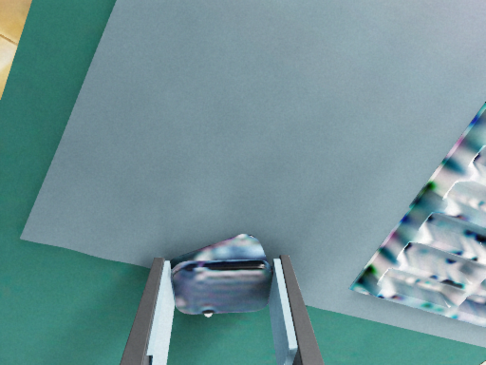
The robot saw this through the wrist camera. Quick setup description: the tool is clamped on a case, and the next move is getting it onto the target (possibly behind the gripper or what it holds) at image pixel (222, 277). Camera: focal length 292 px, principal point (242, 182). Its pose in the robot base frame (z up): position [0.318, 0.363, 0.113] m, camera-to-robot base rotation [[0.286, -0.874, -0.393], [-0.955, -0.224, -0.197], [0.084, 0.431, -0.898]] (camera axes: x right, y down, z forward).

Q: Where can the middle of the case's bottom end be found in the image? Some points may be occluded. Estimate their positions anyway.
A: (222, 284)
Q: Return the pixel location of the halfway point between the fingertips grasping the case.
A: (222, 278)
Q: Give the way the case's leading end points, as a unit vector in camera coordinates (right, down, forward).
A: [-0.07, -0.59, 0.81]
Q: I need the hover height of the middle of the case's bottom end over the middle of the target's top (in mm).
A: 4.1 mm
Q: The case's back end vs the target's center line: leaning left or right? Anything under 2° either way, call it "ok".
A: ok
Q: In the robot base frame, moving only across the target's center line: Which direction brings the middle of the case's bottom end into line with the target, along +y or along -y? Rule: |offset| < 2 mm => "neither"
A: neither
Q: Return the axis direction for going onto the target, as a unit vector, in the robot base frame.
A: [0.00, 0.00, -1.00]
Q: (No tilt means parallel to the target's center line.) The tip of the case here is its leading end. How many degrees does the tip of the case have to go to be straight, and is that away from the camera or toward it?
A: 10°, away from the camera
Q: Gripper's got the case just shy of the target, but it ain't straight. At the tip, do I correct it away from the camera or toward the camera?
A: Away
